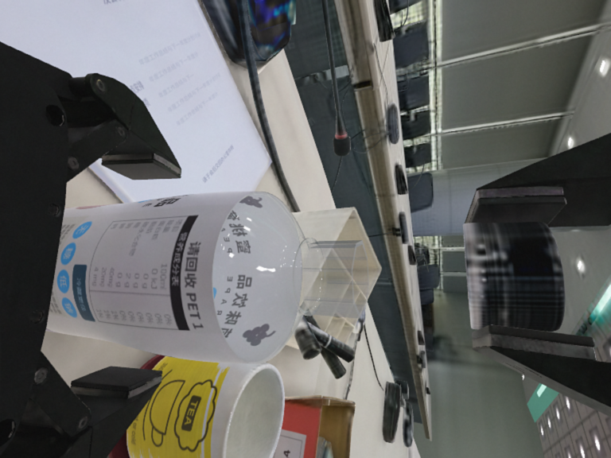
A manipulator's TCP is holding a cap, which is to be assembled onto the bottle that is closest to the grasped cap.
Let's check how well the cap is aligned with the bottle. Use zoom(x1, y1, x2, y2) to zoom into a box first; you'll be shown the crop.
zoom(291, 90, 611, 410)
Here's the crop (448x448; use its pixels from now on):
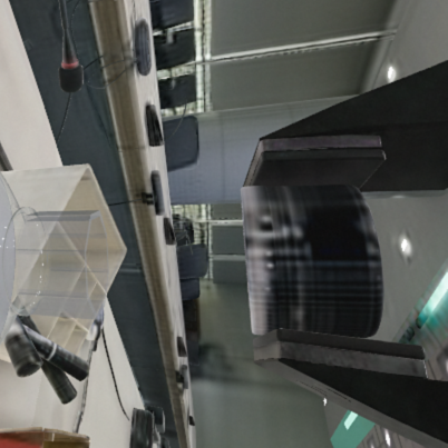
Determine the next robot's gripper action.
Swing the cap's back end 5 deg away from the camera, pivoting on its leading end. Move the cap 1.6 mm down in the image and 3.6 mm toward the camera. Then slide it straight on.
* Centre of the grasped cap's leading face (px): (245,258)
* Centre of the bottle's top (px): (98,262)
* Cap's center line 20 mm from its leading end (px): (360,259)
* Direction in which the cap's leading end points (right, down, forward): [-0.89, 0.07, 0.46]
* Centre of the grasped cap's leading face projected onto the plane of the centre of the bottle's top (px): (101,255)
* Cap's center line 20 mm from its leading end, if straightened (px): (358,261)
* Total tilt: 5 deg
